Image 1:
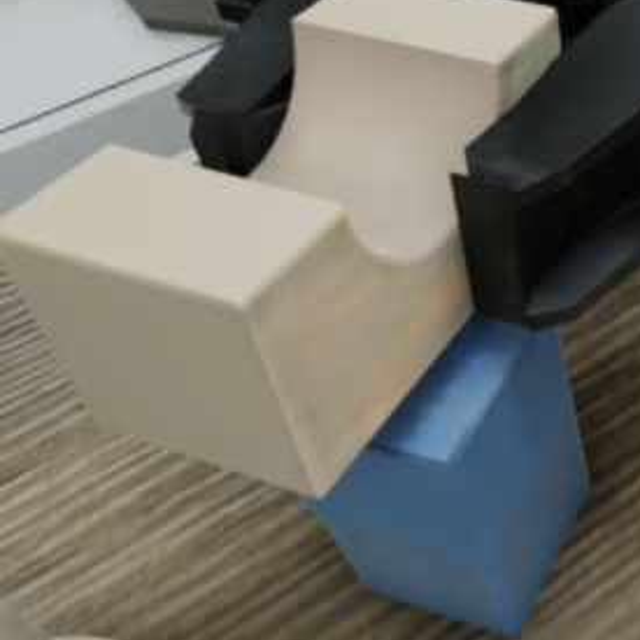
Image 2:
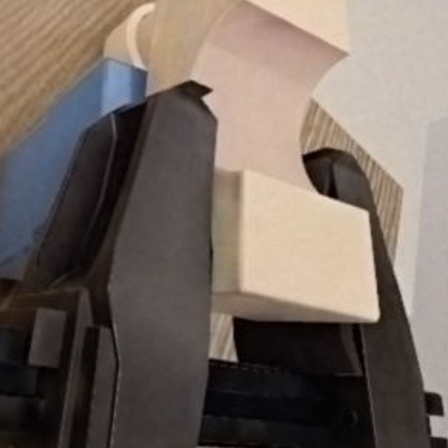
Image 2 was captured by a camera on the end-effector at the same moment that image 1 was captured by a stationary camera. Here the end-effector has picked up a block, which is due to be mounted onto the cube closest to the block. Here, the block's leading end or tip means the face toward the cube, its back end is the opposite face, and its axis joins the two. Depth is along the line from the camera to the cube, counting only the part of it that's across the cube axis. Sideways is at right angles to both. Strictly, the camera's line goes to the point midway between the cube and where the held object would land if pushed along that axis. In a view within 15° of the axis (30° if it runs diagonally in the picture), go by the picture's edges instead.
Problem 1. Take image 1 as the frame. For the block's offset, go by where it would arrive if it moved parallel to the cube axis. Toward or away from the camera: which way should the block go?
Toward the camera

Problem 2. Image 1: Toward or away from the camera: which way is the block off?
Away from the camera

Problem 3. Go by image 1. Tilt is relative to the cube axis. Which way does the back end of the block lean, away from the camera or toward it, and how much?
Away from the camera, 7 degrees.

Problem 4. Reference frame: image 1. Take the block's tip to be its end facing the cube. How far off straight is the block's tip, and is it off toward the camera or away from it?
7°, toward the camera

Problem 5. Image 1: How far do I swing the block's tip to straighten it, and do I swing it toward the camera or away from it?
7°, away from the camera

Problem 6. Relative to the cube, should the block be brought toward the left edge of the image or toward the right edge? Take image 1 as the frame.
It should be brought toward the right edge.

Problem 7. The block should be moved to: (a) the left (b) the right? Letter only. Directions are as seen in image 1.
b

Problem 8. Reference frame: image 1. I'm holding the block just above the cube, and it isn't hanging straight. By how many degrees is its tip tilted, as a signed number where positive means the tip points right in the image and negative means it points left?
-5°

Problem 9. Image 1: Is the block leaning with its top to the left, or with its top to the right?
Top to the right
